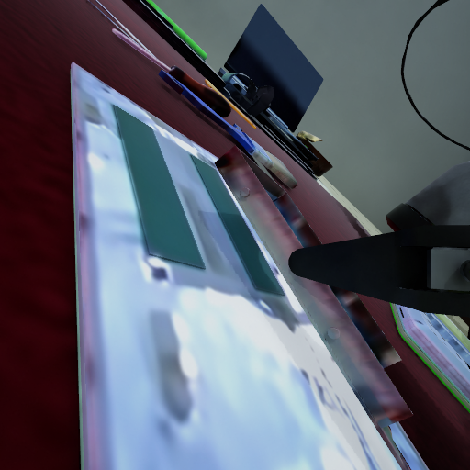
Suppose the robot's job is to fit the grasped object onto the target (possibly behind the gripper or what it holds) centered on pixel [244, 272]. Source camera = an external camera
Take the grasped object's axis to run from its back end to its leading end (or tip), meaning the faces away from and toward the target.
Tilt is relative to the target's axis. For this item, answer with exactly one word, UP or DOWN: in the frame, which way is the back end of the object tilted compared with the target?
DOWN

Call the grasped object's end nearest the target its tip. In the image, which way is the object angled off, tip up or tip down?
Tip up

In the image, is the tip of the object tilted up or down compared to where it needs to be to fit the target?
up

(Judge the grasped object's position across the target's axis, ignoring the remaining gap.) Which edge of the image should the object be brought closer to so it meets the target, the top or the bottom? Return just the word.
top

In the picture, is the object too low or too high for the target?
It's too low in the picture.

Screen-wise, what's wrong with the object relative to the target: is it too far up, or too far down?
It's too far down on the screen.

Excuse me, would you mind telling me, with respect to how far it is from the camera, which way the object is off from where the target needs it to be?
Too far from the camera

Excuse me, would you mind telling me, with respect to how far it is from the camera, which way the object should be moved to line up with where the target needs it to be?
Nearer the camera

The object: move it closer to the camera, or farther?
Closer

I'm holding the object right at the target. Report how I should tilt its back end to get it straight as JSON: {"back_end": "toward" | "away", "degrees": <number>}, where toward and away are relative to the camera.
{"back_end": "toward", "degrees": 6}

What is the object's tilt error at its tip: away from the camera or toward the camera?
The tip is off by 6° toward the camera.
